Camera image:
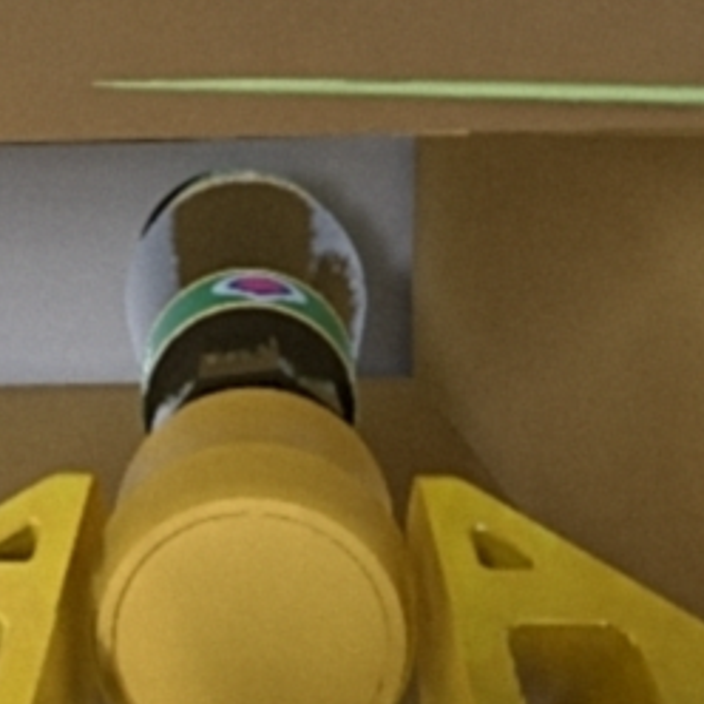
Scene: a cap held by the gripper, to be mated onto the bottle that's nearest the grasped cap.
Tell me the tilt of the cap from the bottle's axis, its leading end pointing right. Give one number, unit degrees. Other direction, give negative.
1

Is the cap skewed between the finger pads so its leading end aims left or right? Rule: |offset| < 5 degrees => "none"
none

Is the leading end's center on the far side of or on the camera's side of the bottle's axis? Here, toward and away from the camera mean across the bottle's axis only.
Far side
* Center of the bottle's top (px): (251, 468)
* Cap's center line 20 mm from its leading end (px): (251, 584)
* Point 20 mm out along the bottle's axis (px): (253, 520)
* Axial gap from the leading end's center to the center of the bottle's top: 10.9 mm
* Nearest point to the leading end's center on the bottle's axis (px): (252, 494)
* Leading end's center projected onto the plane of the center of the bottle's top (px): (252, 490)
